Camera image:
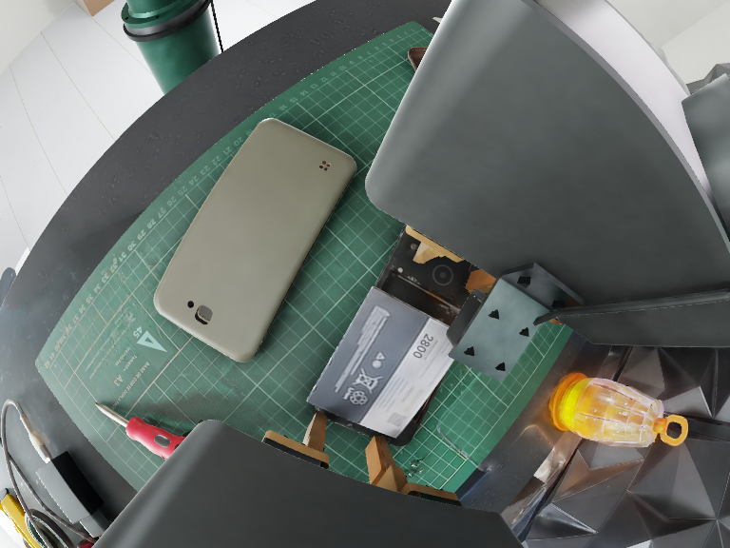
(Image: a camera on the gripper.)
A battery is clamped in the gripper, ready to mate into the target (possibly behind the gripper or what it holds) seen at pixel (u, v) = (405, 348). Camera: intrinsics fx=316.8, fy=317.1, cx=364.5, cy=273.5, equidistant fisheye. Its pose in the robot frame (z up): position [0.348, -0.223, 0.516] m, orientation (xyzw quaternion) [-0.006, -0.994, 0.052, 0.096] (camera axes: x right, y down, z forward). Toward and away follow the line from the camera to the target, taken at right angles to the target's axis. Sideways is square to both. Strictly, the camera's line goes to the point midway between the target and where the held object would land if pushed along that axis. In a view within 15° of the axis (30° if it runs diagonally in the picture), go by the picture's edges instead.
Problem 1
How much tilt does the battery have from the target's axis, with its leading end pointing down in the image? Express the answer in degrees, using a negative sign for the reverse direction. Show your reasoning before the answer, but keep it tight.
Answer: Leading end at (385, 370)
10 mm back along its center line: (386, 379)
If it were straight, that would be at (390, 373)
The difference has a component of 6.5 px down in the image
At about 1.92 px/mm, that's 6.5 / 1.92 = 3.4 mm
Its back end leans asin(3.4 / 10) = 20° that way, so its leading end points up in the image
=> -20
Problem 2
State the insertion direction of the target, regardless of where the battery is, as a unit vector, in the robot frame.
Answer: [0.00, 0.00, -1.00]
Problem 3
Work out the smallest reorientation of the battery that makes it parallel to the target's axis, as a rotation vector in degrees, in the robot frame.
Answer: [17, -11, 0]
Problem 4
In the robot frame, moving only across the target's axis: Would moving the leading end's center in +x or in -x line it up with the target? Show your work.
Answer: Move down in the image ≈ -16.5 mm, along [0.51, 0.86, 0.00]
Move away from the camera ≈ 10.8 mm, along [-0.86, 0.51, 0.00]
x: -16.5 × 0.51 + 10.8 × -0.86 = -17.7 mm
=> -x
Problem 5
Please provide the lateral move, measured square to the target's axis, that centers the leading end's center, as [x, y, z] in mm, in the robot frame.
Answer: [-17.8, -8.7, 0.0]
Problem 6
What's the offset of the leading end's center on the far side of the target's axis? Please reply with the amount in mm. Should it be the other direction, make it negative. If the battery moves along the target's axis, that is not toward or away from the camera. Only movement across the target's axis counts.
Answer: -10.8
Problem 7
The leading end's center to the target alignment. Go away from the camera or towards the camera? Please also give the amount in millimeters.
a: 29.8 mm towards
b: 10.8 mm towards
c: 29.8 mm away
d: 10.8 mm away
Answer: d
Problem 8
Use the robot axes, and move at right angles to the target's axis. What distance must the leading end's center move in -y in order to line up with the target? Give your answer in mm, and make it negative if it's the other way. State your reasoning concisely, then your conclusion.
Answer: Move down in the image ≈ -16.5 mm, along [0.51, 0.86, 0.00]
Move away from the camera ≈ 10.8 mm, along [-0.86, 0.51, 0.00]
y: -16.5 × 0.86 + 10.8 × 0.51 = -8.7 mm
=> 8.7
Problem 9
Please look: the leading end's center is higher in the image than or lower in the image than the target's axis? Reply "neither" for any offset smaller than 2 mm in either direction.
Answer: lower
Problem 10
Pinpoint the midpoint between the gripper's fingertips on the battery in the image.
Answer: (347, 433)
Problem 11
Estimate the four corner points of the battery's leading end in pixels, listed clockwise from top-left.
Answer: (373, 284), (467, 335), (395, 436), (306, 398)
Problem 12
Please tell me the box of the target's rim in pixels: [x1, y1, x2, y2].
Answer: [330, 266, 471, 423]
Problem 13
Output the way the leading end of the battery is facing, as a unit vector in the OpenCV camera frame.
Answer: [0.00, -0.18, 0.98]
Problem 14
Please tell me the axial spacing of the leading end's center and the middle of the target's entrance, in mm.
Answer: 18.1 mm
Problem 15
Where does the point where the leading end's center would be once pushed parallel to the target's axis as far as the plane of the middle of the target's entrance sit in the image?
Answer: (377, 364)
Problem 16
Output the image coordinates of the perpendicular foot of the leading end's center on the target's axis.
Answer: (416, 352)
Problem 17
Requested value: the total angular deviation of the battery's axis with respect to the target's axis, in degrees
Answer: 20 degrees
